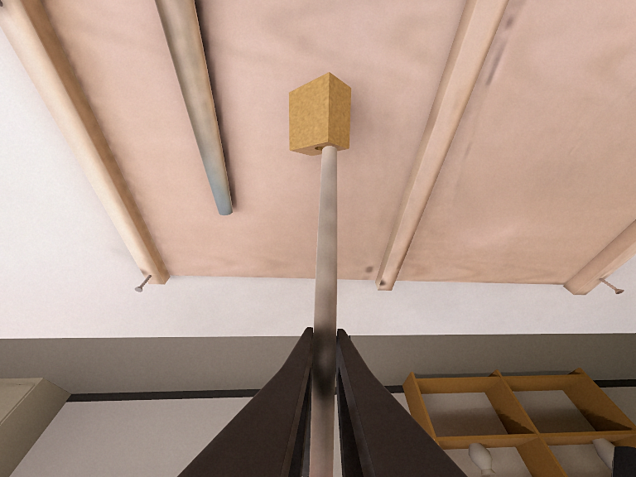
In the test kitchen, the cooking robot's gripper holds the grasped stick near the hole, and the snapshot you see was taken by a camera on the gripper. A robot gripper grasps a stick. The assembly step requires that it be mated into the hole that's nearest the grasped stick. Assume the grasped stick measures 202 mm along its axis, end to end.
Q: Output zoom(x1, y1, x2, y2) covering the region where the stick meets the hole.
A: zoom(270, 110, 370, 210)
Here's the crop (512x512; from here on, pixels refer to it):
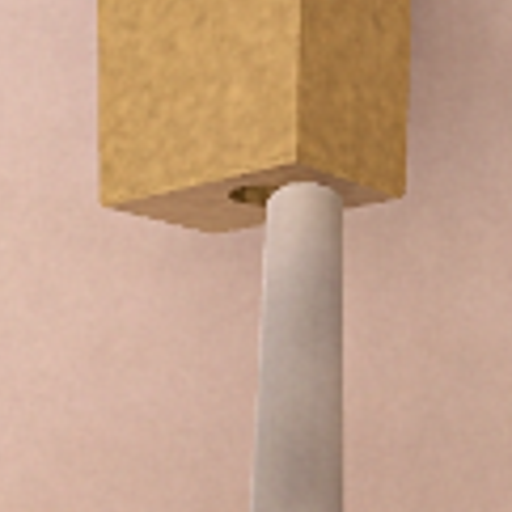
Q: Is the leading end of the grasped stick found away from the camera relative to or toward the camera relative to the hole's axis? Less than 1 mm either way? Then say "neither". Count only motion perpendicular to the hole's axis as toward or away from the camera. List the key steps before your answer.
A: Leading end at [305, 204], hole at [271, 195]
Gap along the axis ≈ 3.0 mm
Pushed straight in, it lands at [305, 174]
Its miss has a component of 21.0 px toward the camera
Scale that way ≈ 2.44 px/mm
Offset = 21.0 / 2.44 = 8.6 mm
Answer: Toward
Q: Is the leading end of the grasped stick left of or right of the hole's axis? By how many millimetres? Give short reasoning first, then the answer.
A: Leading end at [305, 204], hole at [271, 195]
Gap along the axis ≈ 3.0 mm
Pushed straight in, it lands at [305, 174]
Its miss has a component of 34.3 px right
Scale that way ≈ 9.26 px/mm
Offset = 34.3 / 9.26 = 3.7 mm
Answer: Right, 3.7 mm
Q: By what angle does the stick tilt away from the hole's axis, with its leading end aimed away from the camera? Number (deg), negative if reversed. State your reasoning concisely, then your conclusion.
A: If it were straight, the stick would be seen about 77° from end-on
It's seen about 59° from end-on
Its tail end leans 77 - 59 = 18° toward the camera, so its leading end points away from the camera
Answer: 18
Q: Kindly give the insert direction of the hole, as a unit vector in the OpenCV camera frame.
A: [0.01, -0.99, -0.16]
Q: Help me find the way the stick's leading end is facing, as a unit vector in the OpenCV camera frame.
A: [0.03, -0.99, 0.16]
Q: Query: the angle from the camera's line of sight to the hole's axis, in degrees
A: 76°
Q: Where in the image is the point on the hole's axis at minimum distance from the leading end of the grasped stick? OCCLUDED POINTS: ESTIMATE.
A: [270, 223]
